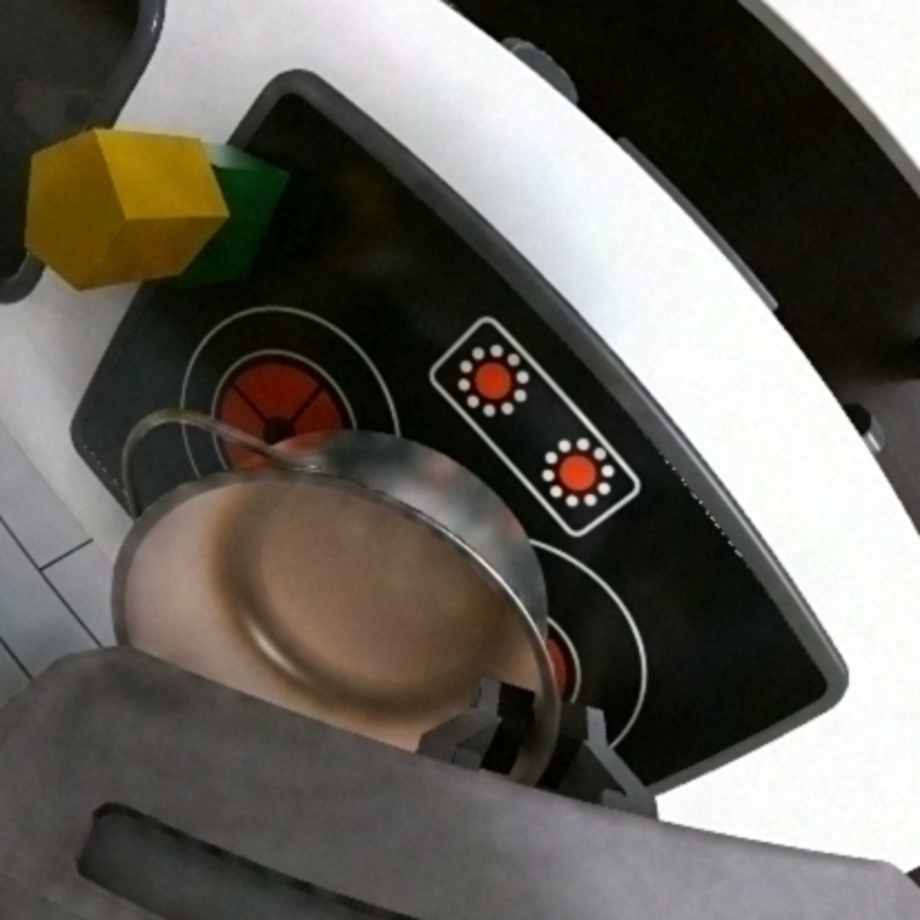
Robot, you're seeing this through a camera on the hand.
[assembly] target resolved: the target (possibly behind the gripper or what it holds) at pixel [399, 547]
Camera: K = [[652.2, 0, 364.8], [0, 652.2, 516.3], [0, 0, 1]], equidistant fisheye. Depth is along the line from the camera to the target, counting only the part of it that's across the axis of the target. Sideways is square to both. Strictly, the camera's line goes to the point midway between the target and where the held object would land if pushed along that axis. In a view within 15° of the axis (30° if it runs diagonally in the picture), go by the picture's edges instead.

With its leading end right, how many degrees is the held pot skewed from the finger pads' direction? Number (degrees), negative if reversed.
+2
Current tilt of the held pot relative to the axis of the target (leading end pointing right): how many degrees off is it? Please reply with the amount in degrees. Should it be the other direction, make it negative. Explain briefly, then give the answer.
Leading end at [374, 583]
50 mm back along its center line: [315, 688]
If it were straight, that would be at [292, 675]
The difference has a component of 25.7 px right
At about 3.97 px/mm, that's 25.7 / 3.97 = 6.5 mm
Its back end leans asin(6.5 / 50) = 7° that way, so its leading end points left
Final answer: -7
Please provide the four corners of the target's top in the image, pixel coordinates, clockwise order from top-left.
[287, 84], [834, 691], [469, 855], [77, 436]
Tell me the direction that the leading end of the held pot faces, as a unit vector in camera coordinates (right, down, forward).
[0.31, -0.45, 0.84]
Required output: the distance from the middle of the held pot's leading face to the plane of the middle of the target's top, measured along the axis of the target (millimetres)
24.1
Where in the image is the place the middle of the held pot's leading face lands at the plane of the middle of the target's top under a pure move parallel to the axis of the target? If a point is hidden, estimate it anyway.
[404, 551]
